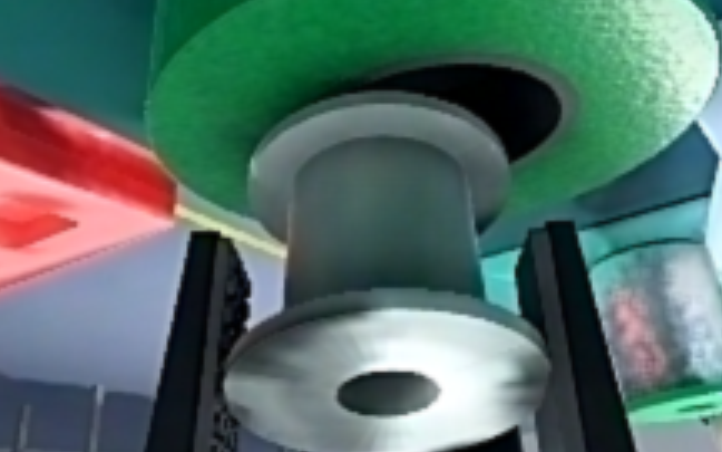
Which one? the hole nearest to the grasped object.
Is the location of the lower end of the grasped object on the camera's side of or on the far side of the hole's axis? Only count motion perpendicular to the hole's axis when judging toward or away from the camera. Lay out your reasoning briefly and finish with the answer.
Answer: Leading end at (379, 181), hole at (436, 132)
Gap along the axis ≈ 10.6 mm
Pushed straight in, it lands at (374, 132)
Its miss has a component of 8.0 px towards the camera
Scale that way ≈ 2.29 px/mm
Offset = 8.0 / 2.29 = 3.5 mm
Answer: Camera's side
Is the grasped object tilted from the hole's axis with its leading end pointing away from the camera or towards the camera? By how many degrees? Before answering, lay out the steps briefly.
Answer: If it were straight, the grasped object would be seen about 66° from end-on
It's seen about 53° from end-on
Its rear end leans 66 - 53 = 13° towards the camera, so its leading end points away from the camera
Answer: Away, 13°
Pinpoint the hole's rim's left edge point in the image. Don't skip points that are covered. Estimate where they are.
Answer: (312, 148)
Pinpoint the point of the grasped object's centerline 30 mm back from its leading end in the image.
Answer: (385, 332)
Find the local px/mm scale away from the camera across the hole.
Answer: 2.3
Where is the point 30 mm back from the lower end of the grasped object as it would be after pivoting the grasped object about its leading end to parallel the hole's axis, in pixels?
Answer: (396, 348)
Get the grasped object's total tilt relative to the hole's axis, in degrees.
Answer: 14°
